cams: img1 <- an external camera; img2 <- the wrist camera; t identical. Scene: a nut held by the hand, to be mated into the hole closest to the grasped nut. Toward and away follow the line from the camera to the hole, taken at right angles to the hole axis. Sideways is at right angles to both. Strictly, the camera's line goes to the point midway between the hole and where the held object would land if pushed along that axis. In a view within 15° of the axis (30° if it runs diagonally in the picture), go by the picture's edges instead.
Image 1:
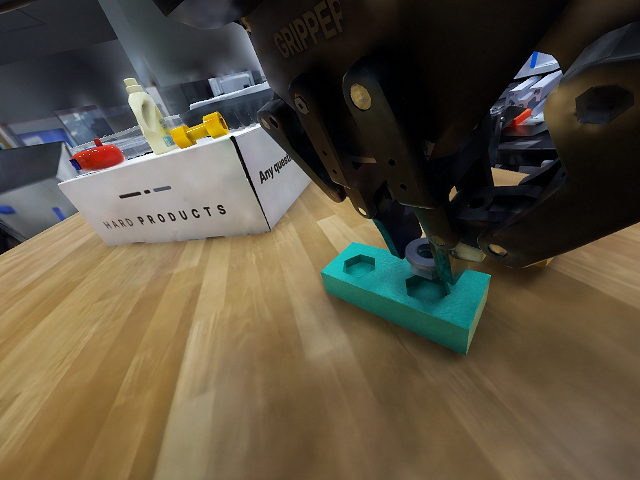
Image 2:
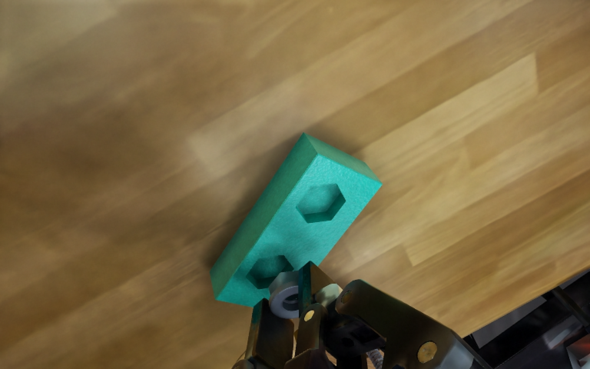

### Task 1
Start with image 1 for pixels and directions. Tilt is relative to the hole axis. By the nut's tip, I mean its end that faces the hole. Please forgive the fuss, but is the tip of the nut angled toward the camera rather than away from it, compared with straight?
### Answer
No
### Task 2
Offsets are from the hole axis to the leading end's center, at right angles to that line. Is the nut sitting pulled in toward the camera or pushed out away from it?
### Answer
Pushed out away from the camera, 8.0 mm.
